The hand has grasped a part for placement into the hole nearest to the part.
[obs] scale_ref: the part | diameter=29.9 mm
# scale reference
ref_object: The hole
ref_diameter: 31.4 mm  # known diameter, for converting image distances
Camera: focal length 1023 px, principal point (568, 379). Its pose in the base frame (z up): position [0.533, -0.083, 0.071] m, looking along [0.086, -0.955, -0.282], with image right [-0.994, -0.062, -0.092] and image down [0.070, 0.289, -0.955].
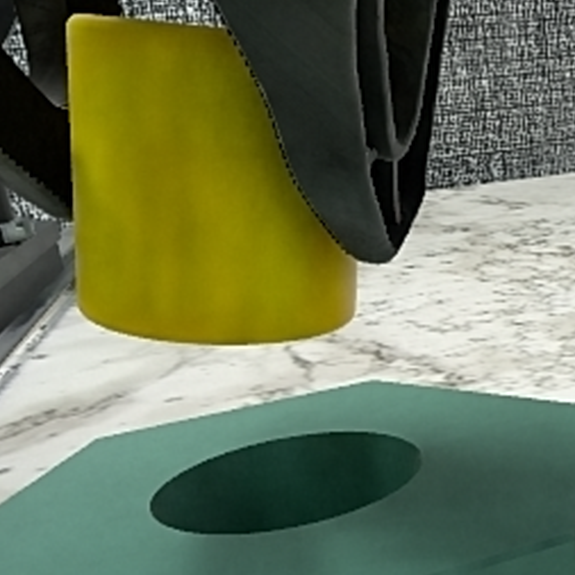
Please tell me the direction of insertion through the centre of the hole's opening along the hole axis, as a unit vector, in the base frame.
[0.00, 0.00, -1.00]

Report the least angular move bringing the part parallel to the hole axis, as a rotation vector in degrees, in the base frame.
[-1, 11, 0]

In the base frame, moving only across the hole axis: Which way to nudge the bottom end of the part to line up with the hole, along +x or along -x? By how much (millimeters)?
-x, 4.8 mm

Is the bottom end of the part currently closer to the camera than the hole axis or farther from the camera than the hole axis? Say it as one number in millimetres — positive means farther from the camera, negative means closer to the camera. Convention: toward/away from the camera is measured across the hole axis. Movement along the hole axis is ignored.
2.7

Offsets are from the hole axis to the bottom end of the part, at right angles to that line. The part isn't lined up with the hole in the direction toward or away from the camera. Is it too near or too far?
Too far

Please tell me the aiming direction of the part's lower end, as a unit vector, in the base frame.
[0.19, 0.01, -0.98]

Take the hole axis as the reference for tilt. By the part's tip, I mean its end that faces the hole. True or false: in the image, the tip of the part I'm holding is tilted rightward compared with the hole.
False

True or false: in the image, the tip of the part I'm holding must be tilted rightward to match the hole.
True

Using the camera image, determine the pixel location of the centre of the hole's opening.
(290, 476)

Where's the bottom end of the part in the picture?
(222, 313)

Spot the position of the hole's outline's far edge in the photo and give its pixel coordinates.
(280, 438)

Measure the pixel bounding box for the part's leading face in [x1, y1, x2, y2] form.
[78, 284, 355, 348]

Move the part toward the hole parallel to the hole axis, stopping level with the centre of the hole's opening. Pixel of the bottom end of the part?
(253, 476)

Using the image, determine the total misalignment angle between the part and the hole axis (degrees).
11°
